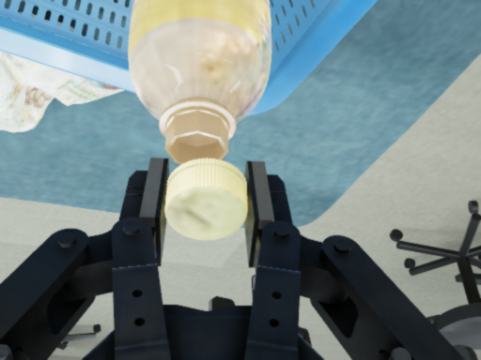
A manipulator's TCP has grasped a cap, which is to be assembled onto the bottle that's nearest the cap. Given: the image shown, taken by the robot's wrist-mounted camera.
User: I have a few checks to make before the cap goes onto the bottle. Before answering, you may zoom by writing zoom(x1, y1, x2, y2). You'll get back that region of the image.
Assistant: zoom(120, 60, 290, 230)
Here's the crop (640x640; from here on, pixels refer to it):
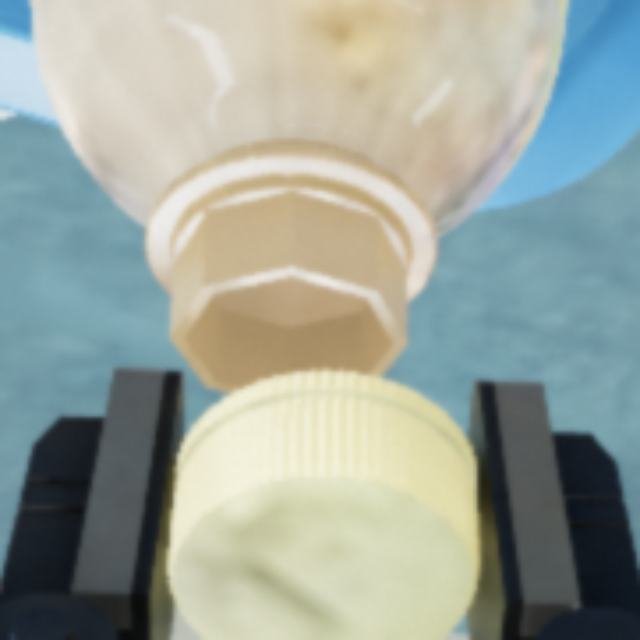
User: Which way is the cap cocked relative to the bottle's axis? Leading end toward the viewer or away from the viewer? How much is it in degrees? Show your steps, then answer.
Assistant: If it were straight, the cap would be seen about 58° from end-on
It's seen about 44° from end-on
Its rear end leans 58 - 44 = 14° toward the viewer, so its leading end points away from the viewer
=> 14 degrees away
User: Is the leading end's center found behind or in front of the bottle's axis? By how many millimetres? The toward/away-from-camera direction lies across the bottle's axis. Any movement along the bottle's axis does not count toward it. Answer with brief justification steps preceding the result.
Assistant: Leading end at x=326, y=483, bottle at x=288, y=341
Gap along the axis ≈ 18.8 mm
Pushed straight on, it lands at x=327, y=332
Its miss has a component of 9.9 px toward the viewer
Scale that way ≈ 5.63 px/mm
Offset = 9.9 / 5.63 = 1.8 mm
=> 1.8 mm in front
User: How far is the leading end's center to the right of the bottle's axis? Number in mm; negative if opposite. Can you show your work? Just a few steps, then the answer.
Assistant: Leading end at x=326, y=483, bottle at x=288, y=341
Gap along the axis ≈ 18.8 mm
Pushed straight on, it lands at x=327, y=332
Its miss has a component of 39.2 px to the right
Scale that way ≈ 9.48 px/mm
Offset = 39.2 / 9.48 = 4.1 mm
=> 4.1
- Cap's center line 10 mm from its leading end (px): x=326, y=555
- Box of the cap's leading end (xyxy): [174, 368, 478, 586]
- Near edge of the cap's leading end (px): x=329, y=368
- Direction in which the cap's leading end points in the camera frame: [-0.04, -0.69, 0.73]
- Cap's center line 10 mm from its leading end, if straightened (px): x=325, y=570
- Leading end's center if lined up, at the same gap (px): x=285, y=492
